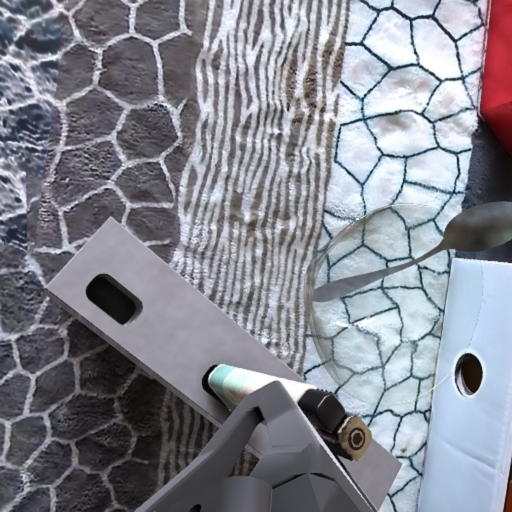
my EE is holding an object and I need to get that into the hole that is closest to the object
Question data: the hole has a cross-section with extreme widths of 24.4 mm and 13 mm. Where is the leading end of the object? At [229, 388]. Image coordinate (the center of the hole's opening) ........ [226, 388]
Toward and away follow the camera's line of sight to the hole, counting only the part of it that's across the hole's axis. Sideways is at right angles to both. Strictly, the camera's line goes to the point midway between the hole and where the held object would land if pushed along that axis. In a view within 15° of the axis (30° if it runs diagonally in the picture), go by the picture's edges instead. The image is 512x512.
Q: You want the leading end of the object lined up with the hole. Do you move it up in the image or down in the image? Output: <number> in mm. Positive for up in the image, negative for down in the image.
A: -0.3
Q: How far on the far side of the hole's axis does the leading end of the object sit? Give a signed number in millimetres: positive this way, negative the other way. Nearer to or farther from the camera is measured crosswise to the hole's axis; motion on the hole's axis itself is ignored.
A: 0.4
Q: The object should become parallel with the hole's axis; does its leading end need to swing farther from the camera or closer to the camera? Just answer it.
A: Farther
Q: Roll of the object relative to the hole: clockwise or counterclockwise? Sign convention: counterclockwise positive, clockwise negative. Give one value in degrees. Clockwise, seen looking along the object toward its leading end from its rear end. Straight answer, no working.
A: -9
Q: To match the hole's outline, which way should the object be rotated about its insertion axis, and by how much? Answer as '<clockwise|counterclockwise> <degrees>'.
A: counterclockwise 9
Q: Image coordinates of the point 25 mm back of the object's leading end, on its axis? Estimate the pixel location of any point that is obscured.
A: [256, 397]
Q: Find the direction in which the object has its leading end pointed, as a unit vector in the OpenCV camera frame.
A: [-0.49, 0.09, 0.87]
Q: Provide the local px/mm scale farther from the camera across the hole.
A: 2.1
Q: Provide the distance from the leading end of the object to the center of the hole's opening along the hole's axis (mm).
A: 1.8
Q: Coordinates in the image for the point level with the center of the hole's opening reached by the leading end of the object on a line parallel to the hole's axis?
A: [227, 388]
